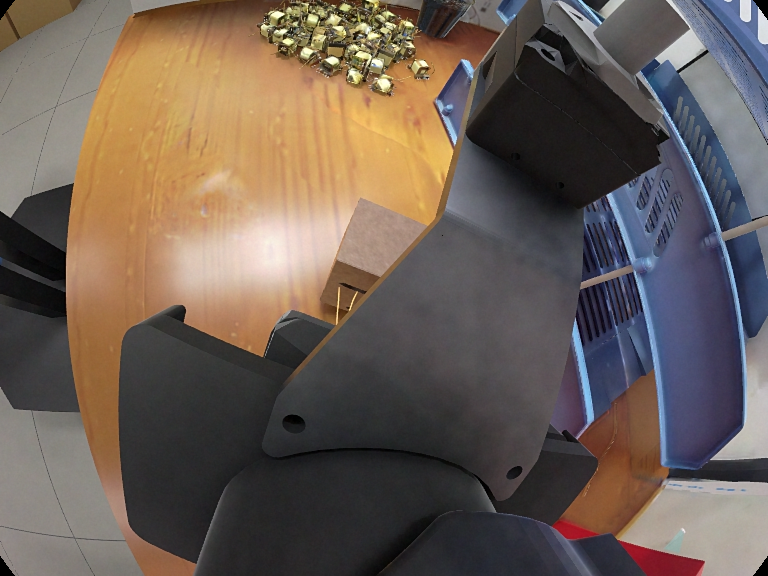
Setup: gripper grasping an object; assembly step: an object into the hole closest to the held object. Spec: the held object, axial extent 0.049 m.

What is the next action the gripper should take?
Tilt the object's tail end 6° further from the camera, pivoting on its leading end. Then guide it straight in.
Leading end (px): (359, 291)
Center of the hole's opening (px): (359, 290)
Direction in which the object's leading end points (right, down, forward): [0.17, -0.78, 0.60]
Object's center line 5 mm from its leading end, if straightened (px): (356, 299)
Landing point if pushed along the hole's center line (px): (359, 290)
